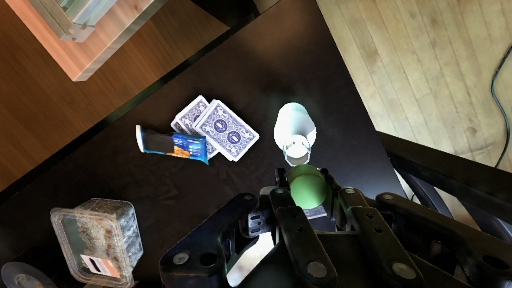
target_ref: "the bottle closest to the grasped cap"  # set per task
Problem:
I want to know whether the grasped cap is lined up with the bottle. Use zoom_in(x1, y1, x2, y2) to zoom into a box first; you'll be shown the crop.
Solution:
zoom_in(270, 110, 370, 210)
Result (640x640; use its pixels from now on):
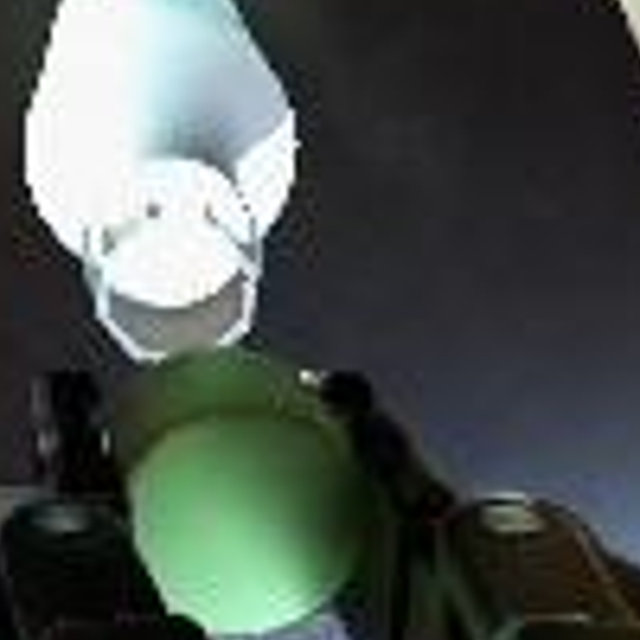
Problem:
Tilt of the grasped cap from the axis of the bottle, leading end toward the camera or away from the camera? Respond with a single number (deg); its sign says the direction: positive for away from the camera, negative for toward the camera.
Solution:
1
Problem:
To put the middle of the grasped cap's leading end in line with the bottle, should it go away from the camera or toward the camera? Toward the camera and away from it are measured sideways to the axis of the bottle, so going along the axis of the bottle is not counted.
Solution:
toward
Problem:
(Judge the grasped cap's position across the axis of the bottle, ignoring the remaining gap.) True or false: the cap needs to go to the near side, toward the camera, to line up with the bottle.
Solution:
True
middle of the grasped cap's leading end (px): (211, 456)
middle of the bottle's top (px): (175, 293)
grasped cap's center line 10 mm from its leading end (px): (228, 498)
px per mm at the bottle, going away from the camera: 6.8
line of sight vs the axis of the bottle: 23 degrees
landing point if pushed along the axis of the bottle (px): (195, 341)
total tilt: 7 degrees
